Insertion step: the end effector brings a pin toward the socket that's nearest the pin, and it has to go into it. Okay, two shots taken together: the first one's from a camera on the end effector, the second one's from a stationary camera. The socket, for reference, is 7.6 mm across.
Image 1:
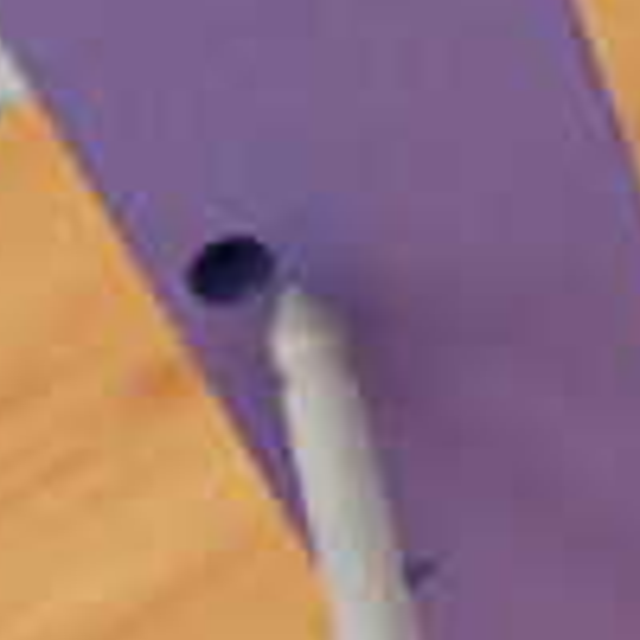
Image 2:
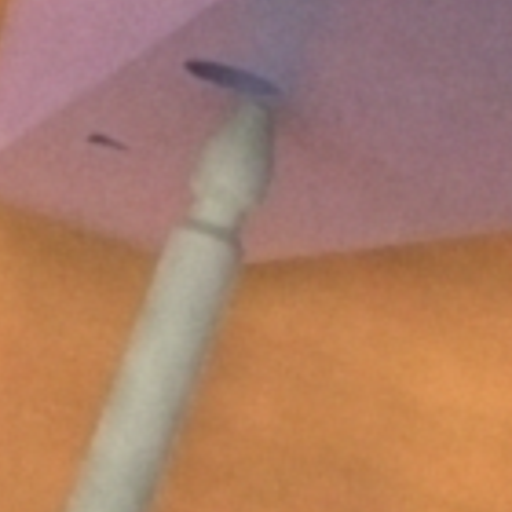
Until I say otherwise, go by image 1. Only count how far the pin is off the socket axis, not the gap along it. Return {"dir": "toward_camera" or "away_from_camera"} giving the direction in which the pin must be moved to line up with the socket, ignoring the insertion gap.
{"dir": "toward_camera"}

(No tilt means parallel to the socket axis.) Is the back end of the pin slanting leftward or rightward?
It slants leftward.

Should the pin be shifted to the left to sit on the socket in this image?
Yes

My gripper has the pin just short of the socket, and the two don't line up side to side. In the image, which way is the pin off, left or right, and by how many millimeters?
Right, 5 mm
